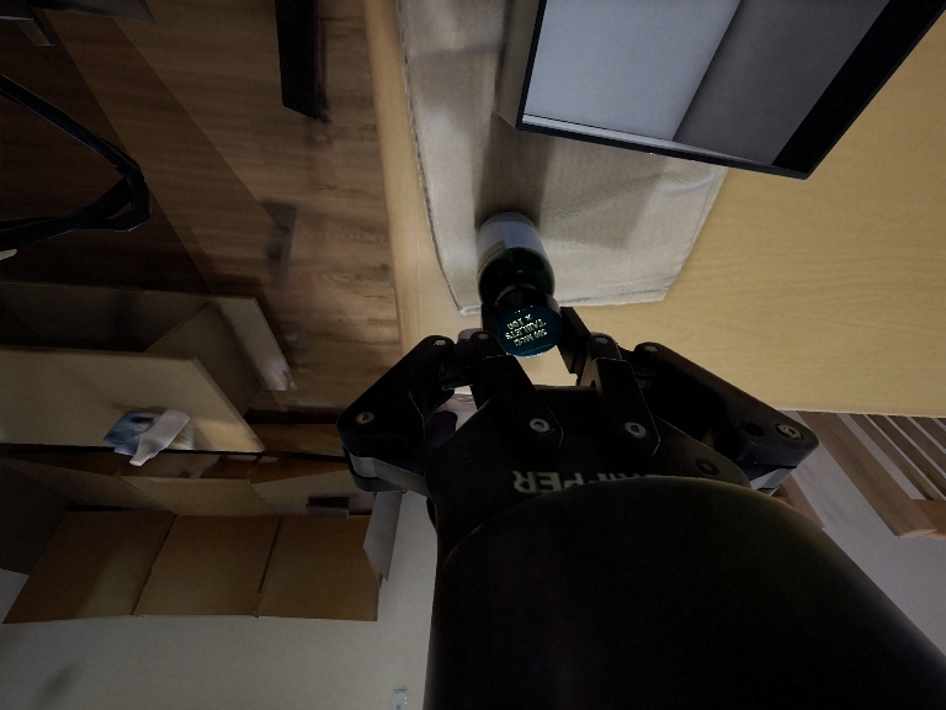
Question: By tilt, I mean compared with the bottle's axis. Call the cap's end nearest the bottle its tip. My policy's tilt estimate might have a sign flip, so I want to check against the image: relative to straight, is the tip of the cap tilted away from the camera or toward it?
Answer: The tip is tilted toward the camera.
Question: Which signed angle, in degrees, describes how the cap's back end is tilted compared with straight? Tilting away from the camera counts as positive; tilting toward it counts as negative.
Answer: +5°
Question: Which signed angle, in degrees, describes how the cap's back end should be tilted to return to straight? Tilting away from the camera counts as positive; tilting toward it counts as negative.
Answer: -5°
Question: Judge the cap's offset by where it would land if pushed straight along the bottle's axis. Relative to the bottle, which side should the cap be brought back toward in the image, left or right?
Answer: Left
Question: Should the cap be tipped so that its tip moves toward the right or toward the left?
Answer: Its tip should move toward the left.
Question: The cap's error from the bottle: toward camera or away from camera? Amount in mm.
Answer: Away from camera, 3 mm.
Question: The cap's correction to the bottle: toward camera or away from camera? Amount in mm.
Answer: Toward camera, 3 mm.
